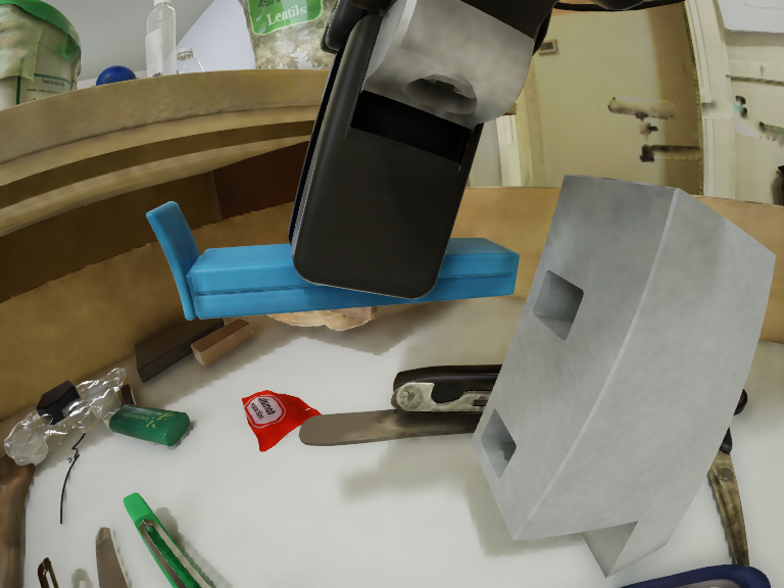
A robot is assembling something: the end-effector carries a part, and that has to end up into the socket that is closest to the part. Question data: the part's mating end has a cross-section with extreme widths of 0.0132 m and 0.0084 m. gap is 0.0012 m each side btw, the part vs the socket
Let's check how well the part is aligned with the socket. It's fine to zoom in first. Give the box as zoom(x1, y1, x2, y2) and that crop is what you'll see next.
zoom(430, 150, 620, 340)
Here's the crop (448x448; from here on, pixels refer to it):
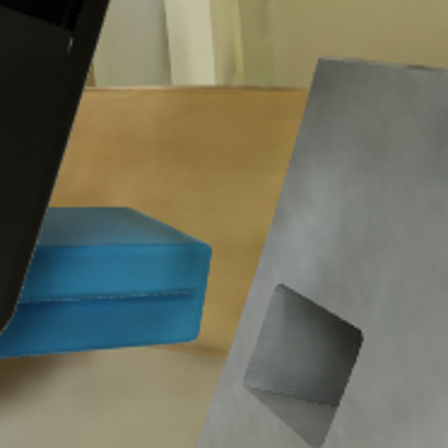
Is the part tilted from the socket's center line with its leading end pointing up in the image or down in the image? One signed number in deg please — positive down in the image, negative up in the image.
-13
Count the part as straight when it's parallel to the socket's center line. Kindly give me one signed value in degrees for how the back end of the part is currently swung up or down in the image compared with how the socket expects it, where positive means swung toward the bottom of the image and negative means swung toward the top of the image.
+13°
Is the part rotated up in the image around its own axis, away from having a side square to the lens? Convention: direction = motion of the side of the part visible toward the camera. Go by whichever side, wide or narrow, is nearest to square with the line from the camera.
no
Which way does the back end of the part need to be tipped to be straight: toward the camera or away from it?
The back end needs to be tipped away from the camera.
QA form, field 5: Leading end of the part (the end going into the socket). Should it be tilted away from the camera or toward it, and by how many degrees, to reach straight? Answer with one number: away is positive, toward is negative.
-8°
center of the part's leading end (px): x=165, y=270
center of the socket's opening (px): x=298, y=361
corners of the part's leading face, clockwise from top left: x=131, y=204, x=217, y=244, x=201, y=345, x=121, y=292
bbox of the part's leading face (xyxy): [121, 204, 217, 345]
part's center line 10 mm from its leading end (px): x=57, y=274
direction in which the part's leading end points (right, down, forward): [0.96, -0.06, 0.28]
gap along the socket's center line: 15.0 mm
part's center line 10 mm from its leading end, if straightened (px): x=54, y=243
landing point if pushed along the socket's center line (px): x=308, y=307
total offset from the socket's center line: 4.9 mm
